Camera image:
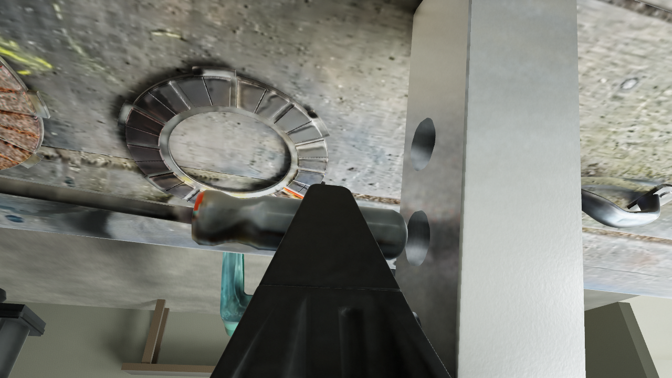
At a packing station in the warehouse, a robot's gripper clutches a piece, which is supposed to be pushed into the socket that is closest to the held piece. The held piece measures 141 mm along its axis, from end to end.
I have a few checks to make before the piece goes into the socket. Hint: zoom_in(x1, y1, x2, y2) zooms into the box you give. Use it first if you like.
zoom_in(200, 110, 460, 370)
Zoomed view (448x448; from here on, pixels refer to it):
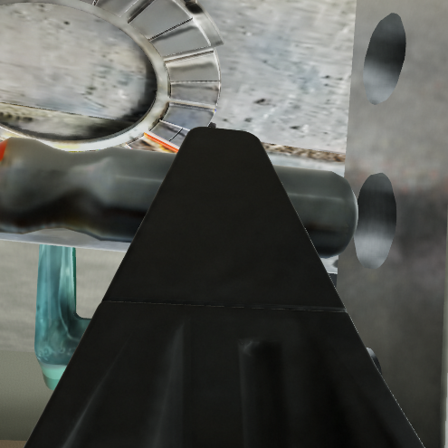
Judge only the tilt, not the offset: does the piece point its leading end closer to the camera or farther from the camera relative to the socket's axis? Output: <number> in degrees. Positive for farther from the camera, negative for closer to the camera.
-2
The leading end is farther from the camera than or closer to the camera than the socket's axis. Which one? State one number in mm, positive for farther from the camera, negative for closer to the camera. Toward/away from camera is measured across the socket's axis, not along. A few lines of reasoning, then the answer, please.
Leading end at [348, 218], socket at [373, 220]
Gap along the axis ≈ 2.7 mm
Pushed straight in, it lands at [363, 220]
Its miss has a component of 10.1 px farther from the camera
Scale that way ≈ 2.66 px/mm
Offset = 10.1 / 2.66 = 3.8 mm
Answer: 3.8
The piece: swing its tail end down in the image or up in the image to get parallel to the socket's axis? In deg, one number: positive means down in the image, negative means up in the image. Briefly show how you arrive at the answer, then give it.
Leading end at [348, 218]
50 mm back along its center line: [41, 179]
If it were straight, that would be at [40, 179]
The difference has a component of 0.3 px up in the image
At about 6.65 px/mm, that's 0.3 / 6.65 = 0.0 mm
Its tail end leans asin(0.0 / 50) = 0° that way
Answer: 0
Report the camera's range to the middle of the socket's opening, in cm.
10.7 cm
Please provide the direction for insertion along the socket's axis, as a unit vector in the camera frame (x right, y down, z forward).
[0.96, 0.14, 0.22]
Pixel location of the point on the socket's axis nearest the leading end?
[357, 218]
